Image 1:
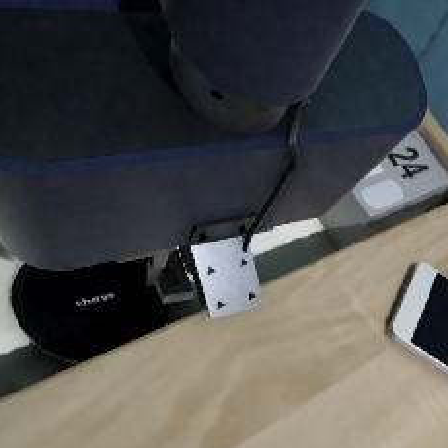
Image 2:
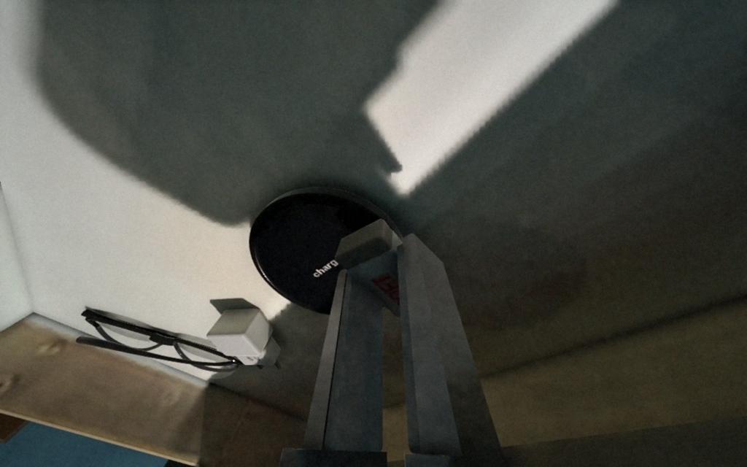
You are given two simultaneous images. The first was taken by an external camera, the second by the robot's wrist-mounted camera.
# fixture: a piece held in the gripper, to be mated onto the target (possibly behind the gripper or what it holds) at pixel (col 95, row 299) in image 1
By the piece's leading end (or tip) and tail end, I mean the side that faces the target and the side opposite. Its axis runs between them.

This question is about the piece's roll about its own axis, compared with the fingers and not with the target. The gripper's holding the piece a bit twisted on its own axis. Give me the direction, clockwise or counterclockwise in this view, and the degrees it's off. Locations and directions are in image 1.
Clockwise, 2.9°
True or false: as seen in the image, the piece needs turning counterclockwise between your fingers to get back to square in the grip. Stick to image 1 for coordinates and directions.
True
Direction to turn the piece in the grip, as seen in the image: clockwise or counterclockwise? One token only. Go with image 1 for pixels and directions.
counterclockwise
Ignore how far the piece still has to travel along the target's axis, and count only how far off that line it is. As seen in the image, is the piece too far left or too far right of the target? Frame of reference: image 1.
Too far right
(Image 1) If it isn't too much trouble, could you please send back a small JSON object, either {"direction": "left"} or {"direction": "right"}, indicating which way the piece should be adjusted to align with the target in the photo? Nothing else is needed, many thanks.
{"direction": "left"}
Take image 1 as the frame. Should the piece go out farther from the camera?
No
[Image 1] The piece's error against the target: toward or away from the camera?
Away
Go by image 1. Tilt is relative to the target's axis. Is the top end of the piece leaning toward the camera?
Yes
